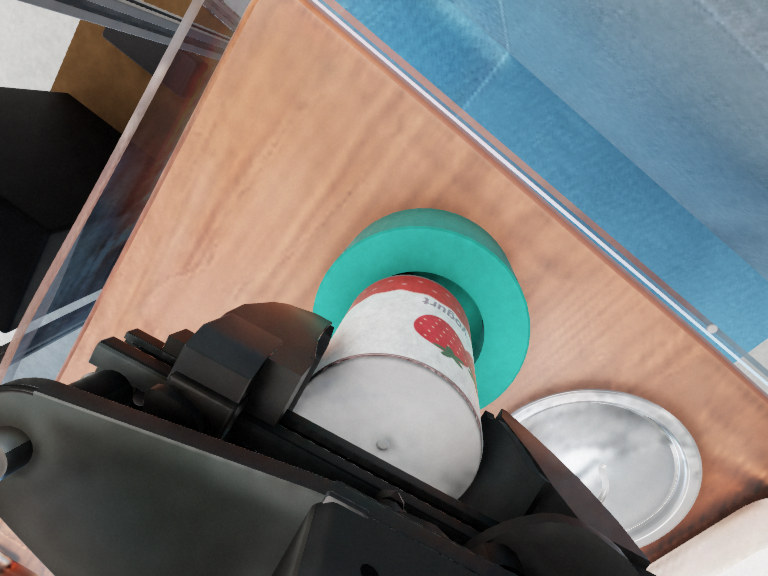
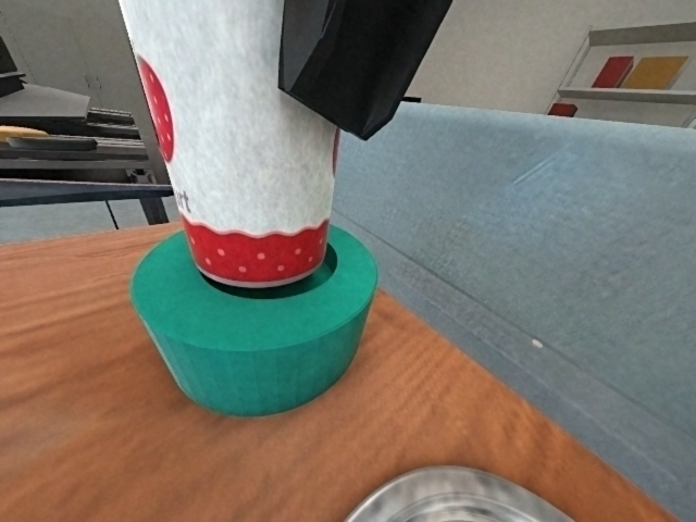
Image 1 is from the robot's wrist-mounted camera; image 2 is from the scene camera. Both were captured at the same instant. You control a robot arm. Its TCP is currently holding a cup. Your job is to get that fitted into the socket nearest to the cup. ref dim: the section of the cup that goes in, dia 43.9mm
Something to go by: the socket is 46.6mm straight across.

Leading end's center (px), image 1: [407, 332]
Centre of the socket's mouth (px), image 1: [417, 333]
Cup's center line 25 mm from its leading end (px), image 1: [399, 367]
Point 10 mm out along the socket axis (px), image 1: [415, 347]
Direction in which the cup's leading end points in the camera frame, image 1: [0.14, -0.33, 0.93]
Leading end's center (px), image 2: [265, 250]
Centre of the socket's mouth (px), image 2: [274, 254]
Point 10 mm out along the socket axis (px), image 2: [273, 229]
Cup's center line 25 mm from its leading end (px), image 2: [261, 179]
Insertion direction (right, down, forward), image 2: [-0.15, 0.82, 0.55]
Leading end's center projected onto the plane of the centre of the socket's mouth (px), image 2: [265, 251]
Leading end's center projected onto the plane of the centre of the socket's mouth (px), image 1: [407, 331]
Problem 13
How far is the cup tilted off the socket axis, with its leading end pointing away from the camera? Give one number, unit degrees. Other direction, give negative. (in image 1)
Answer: +1
